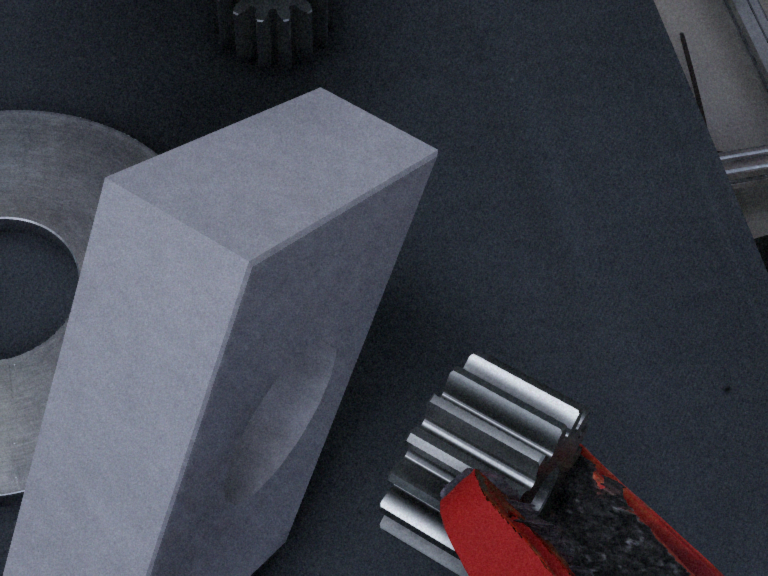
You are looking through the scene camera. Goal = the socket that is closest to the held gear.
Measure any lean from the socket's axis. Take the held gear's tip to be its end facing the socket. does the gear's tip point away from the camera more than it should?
yes
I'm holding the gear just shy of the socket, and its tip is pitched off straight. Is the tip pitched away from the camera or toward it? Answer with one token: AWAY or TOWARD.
AWAY
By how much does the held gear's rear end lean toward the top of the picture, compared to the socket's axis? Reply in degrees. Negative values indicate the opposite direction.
1
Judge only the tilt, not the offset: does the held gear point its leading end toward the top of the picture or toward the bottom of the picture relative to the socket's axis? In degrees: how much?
down, 1 degree
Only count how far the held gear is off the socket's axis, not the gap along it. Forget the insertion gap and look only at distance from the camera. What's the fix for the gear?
Move it away from the camera.
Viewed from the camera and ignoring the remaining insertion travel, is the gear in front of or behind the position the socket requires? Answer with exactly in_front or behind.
in_front
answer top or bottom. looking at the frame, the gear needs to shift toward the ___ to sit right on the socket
bottom
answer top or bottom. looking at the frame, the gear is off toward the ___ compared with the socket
top
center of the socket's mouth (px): (282, 420)
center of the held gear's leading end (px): (434, 441)
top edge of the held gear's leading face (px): (485, 352)
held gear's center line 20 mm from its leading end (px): (518, 489)
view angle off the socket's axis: 74 degrees
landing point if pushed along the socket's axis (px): (282, 350)
